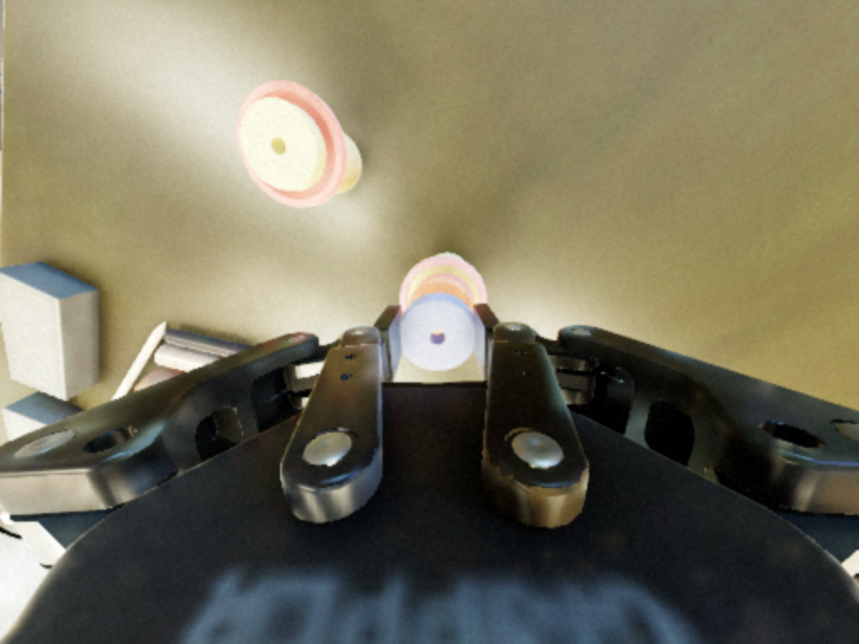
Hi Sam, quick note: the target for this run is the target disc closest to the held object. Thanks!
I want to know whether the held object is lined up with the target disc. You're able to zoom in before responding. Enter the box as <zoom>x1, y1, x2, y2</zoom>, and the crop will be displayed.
<zoom>340, 230, 510, 400</zoom>
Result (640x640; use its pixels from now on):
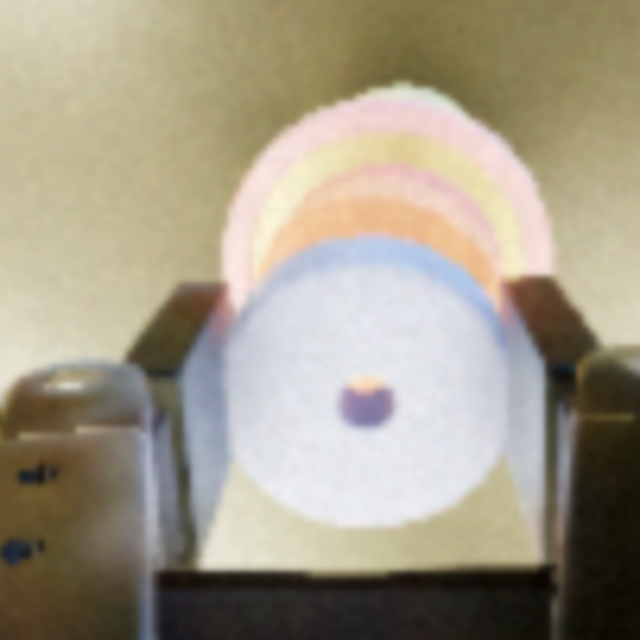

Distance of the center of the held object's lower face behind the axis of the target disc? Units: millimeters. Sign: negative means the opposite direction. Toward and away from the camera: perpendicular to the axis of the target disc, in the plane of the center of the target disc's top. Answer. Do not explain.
0

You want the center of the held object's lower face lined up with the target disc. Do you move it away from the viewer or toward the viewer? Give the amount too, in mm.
0 mm

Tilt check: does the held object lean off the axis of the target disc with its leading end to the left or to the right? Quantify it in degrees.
3° left

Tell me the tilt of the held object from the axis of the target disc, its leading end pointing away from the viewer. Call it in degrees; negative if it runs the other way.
1

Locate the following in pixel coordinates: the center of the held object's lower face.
(366,366)

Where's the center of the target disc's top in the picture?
(376,319)

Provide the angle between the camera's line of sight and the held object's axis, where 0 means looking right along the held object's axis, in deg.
25

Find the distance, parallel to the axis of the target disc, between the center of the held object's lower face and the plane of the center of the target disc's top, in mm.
16 mm

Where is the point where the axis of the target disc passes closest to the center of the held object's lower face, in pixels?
(370,366)

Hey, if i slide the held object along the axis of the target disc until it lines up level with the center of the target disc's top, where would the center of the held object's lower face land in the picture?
(373,319)
